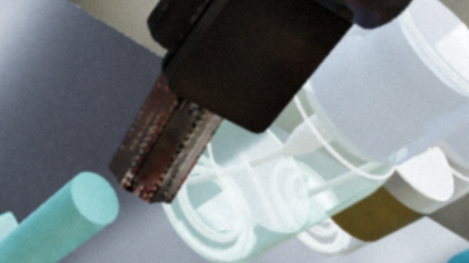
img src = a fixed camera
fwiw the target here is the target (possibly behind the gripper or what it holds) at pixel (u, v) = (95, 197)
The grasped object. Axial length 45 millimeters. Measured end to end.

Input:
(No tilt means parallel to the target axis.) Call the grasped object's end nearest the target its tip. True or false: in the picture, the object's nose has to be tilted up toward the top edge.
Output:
True

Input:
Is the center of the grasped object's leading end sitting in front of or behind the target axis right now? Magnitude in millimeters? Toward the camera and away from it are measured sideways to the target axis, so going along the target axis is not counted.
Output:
Behind, 5.8 mm

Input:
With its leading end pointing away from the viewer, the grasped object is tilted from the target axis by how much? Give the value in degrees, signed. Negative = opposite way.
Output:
-10

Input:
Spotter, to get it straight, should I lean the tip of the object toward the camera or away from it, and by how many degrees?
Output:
Away from the camera, 10°

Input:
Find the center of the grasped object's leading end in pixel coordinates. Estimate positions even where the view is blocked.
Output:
(142, 178)

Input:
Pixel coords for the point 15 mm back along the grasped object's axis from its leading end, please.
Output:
(176, 120)

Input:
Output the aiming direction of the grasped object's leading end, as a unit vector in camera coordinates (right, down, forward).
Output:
[-0.42, 0.83, 0.37]

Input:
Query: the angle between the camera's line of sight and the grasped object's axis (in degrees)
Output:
61°

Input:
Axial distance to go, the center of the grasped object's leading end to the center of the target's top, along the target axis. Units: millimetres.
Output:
8.2 mm

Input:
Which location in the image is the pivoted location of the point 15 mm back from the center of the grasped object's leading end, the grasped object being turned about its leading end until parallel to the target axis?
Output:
(189, 142)

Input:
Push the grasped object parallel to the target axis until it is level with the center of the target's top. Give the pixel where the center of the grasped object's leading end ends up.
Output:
(118, 196)
